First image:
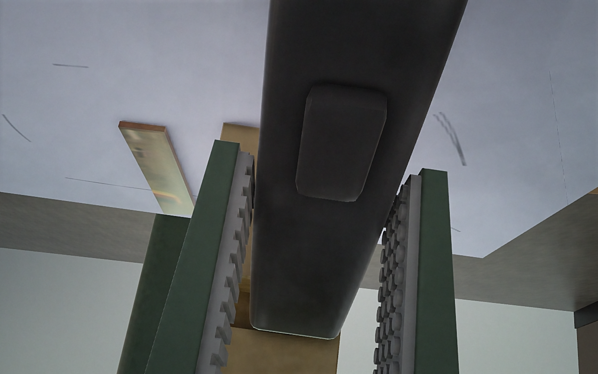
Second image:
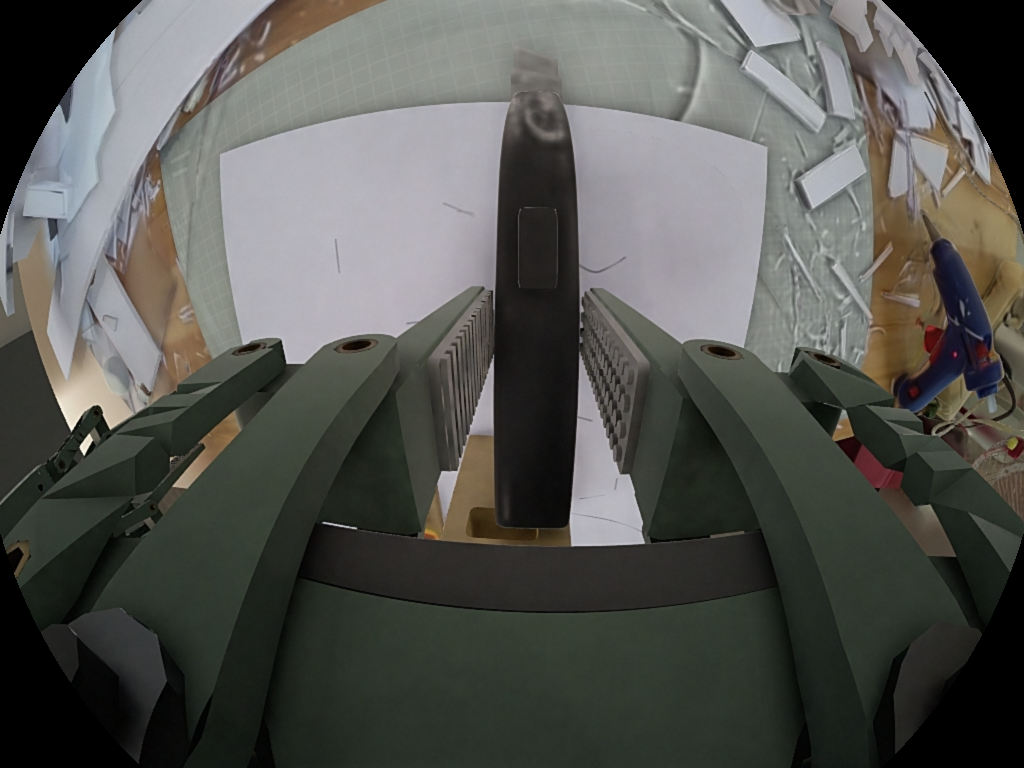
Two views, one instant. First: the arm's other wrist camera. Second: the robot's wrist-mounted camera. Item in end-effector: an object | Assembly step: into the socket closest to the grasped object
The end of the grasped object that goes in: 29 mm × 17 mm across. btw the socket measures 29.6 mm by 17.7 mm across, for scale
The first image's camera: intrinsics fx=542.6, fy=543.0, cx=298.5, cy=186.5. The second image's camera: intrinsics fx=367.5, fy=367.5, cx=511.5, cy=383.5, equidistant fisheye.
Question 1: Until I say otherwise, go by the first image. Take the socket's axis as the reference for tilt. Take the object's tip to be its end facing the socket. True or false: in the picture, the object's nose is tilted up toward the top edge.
False

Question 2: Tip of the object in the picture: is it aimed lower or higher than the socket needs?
lower

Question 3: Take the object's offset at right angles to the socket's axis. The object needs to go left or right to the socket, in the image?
Left

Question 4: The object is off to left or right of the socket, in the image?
Right

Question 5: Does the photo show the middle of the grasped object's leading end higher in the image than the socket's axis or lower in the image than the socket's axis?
Lower

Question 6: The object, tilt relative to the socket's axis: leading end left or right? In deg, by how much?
1° left

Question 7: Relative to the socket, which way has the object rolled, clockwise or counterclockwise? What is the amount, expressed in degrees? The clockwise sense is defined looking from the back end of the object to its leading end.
0°
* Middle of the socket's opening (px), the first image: (259, 303)
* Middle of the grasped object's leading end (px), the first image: (296, 310)
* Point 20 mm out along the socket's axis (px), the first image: (260, 293)
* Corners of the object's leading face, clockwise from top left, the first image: (257, 281), (340, 293), (337, 342), (248, 329)
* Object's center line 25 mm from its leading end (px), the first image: (302, 280)
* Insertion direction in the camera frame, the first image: [-0.07, 0.36, 0.93]
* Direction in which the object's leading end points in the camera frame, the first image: [-0.08, 0.55, 0.83]
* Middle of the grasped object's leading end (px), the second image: (532, 517)
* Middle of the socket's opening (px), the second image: (502, 523)
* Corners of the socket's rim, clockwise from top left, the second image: (470, 506), (538, 510), (538, 541), (464, 536)
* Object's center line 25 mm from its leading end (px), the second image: (534, 463)
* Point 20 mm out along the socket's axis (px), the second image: (502, 488)
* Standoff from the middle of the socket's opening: 6 mm
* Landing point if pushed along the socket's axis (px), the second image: (531, 527)
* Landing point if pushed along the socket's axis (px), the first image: (294, 313)
